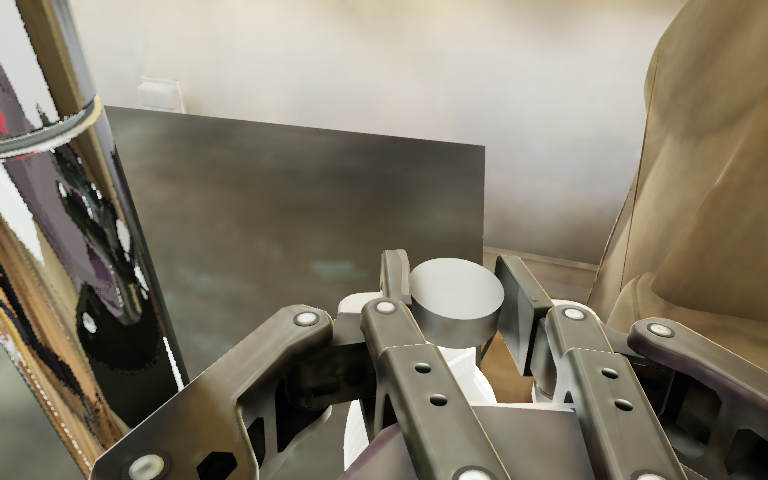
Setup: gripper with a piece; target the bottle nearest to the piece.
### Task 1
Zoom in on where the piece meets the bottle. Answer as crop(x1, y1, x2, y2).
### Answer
crop(360, 260, 520, 420)
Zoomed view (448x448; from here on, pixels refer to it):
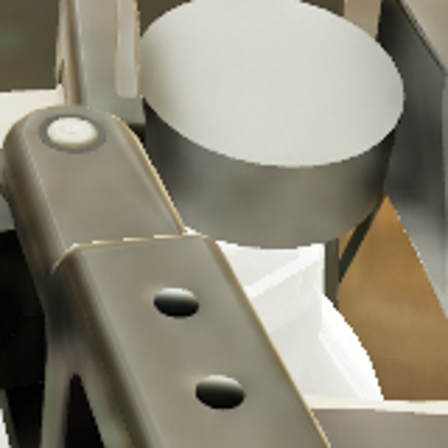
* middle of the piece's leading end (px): [253, 154]
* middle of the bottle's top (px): [218, 209]
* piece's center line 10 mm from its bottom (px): [265, 87]
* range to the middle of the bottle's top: 16.5 cm
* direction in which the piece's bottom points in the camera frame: [-0.06, 0.83, 0.56]
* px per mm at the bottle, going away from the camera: 6.7
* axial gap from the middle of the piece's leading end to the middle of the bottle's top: 2 mm
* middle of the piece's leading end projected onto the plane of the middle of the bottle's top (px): [251, 169]
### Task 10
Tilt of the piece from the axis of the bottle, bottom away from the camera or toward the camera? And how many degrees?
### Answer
toward, 4°
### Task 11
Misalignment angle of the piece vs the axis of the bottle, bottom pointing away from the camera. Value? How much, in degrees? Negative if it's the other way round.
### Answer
-4
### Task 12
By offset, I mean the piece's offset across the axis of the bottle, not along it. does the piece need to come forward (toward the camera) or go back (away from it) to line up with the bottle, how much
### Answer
forward, 7 mm
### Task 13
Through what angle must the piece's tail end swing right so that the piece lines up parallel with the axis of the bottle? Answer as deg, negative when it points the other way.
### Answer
-1
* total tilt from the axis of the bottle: 4°
